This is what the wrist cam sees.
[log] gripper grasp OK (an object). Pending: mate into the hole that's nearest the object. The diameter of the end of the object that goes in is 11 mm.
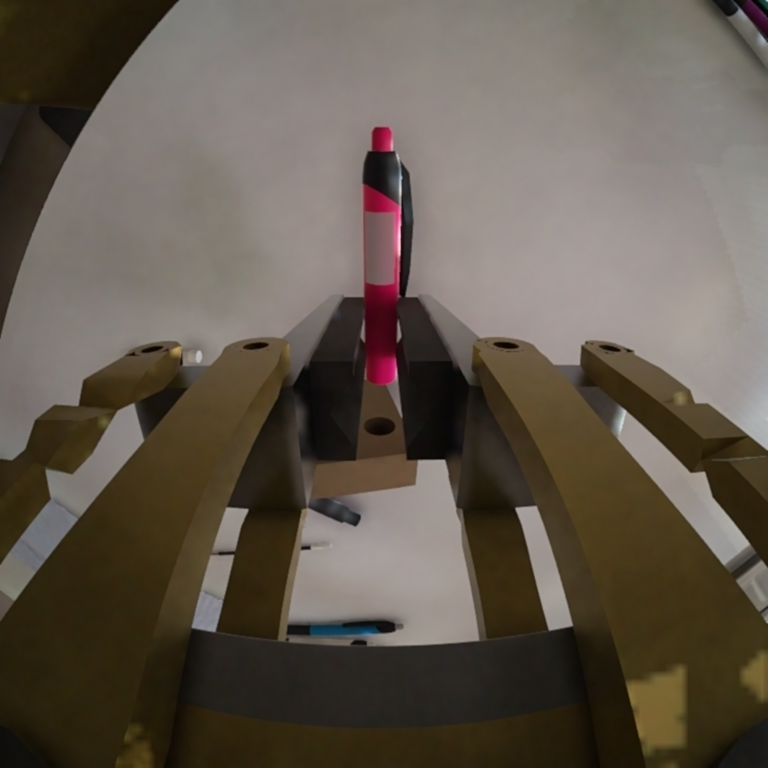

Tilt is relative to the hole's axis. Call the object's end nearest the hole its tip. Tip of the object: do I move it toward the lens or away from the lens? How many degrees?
Toward the lens, 7°
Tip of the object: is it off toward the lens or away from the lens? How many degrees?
Away from the lens, 7°
